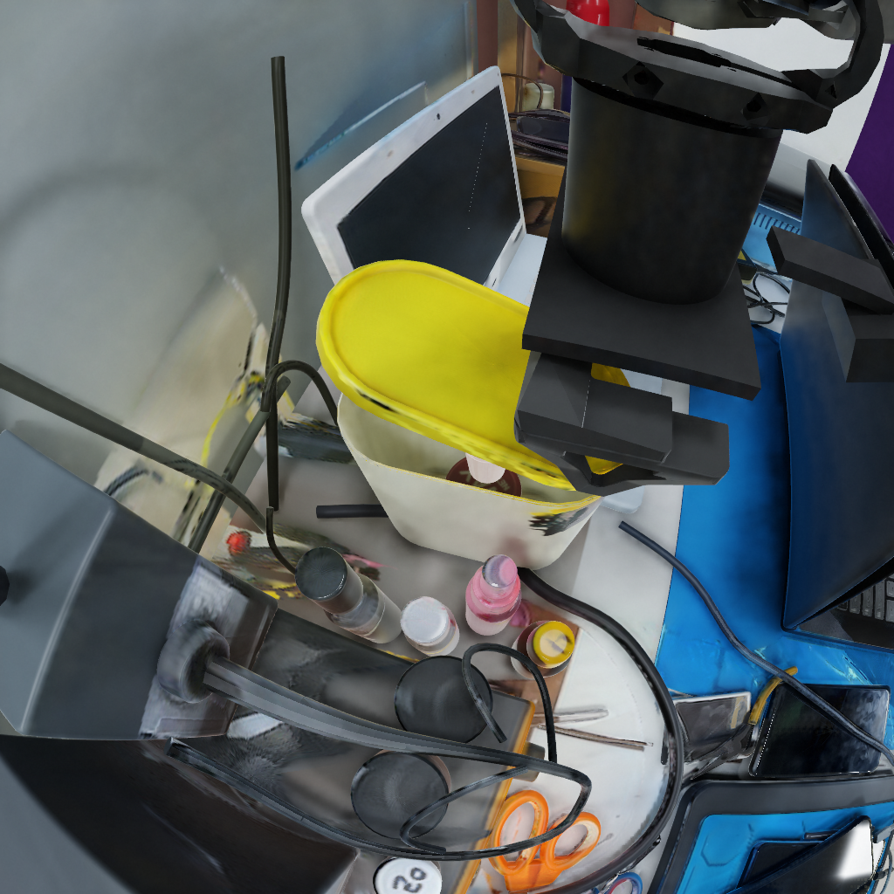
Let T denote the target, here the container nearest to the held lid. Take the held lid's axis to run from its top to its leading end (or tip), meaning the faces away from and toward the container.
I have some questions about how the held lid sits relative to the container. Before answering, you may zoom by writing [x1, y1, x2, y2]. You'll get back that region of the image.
[180, 110, 720, 650]
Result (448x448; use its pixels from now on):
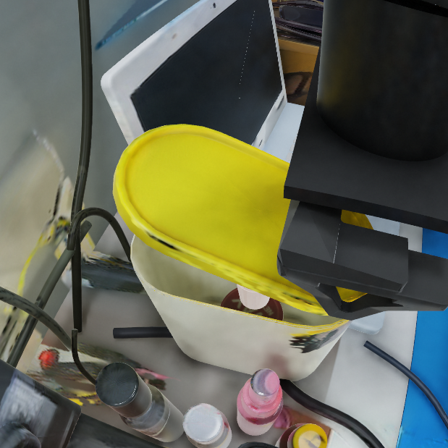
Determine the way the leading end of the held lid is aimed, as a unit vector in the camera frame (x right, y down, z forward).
[-0.30, 0.37, 0.88]
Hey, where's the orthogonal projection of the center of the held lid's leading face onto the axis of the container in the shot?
[250, 223]
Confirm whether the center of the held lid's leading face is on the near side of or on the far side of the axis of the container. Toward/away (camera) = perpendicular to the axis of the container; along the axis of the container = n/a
Far side
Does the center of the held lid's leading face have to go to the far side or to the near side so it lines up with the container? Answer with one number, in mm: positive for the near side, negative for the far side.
+3.8
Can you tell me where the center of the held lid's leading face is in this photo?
[254, 218]
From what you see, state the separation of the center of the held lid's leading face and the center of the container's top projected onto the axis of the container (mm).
32.4 mm
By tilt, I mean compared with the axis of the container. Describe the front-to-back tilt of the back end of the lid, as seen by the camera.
Leaning toward the camera
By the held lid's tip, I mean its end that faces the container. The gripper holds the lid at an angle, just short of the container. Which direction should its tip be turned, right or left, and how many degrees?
Right, 21 degrees
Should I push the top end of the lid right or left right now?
Left
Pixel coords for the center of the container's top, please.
[249, 255]
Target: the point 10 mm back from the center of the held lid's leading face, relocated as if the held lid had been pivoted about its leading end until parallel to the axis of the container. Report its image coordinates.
[255, 206]
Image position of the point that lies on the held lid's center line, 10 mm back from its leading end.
[261, 208]
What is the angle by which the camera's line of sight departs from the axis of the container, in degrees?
34°
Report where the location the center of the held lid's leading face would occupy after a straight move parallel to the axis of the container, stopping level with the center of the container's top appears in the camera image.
[253, 250]
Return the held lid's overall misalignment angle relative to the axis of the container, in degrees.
22°
